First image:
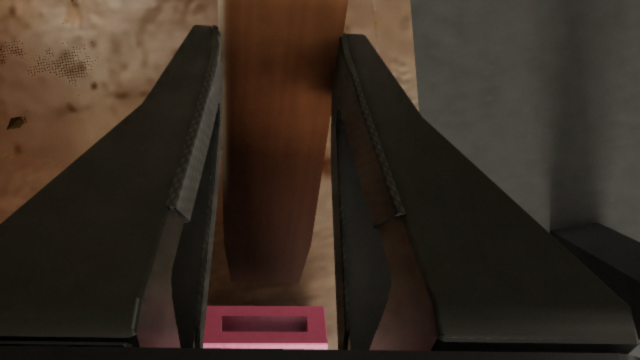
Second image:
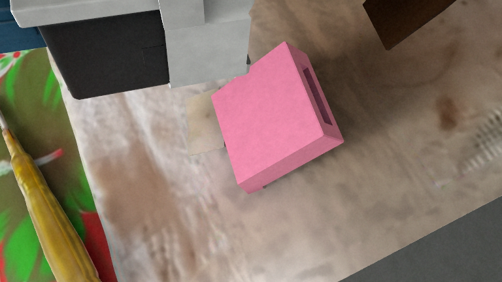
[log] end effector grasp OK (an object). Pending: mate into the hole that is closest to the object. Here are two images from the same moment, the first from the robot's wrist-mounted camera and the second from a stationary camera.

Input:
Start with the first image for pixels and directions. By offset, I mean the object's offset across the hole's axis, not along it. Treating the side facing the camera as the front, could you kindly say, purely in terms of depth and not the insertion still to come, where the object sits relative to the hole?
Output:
In front of it
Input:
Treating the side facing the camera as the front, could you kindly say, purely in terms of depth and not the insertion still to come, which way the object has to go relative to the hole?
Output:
Toward the back
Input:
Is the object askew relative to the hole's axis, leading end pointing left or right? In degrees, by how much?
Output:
left, 1°
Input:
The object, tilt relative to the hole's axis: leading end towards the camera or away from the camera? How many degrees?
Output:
away, 18°
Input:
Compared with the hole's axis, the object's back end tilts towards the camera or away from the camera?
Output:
towards
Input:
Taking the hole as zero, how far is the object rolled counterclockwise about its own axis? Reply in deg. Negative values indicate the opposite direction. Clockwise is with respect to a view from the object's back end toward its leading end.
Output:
0
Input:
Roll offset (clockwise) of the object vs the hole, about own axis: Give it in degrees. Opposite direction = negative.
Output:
0
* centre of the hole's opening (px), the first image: (264, 323)
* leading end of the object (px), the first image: (265, 280)
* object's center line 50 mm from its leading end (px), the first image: (272, 169)
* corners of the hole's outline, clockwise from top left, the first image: (221, 315), (306, 316), (307, 331), (220, 331)
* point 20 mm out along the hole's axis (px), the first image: (266, 277)
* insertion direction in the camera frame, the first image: [-0.07, 0.82, 0.56]
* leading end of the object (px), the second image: (375, 27)
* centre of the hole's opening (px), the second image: (315, 93)
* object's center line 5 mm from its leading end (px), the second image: (386, 16)
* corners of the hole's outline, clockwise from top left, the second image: (299, 62), (307, 67), (332, 125), (324, 122)
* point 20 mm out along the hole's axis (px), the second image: (360, 65)
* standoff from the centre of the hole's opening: 33.3 mm
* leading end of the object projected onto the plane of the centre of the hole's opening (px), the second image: (294, 81)
